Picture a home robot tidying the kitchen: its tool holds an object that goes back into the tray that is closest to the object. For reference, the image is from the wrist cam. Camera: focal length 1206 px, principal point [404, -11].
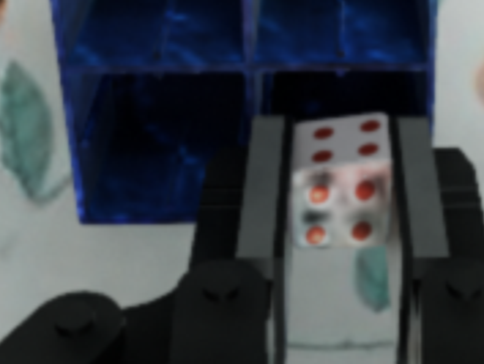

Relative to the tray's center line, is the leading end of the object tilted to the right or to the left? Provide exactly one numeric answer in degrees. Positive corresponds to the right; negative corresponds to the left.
0
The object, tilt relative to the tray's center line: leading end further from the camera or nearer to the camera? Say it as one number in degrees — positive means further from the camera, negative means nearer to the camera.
-1
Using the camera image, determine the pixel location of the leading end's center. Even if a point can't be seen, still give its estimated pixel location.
[340, 152]
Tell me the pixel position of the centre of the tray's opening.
[341, 145]
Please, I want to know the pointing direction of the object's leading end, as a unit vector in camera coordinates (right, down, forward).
[-0.06, -0.42, 0.91]
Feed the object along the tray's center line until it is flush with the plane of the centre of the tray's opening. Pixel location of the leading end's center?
[340, 144]
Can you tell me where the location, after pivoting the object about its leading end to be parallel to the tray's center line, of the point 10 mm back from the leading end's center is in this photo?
[341, 185]
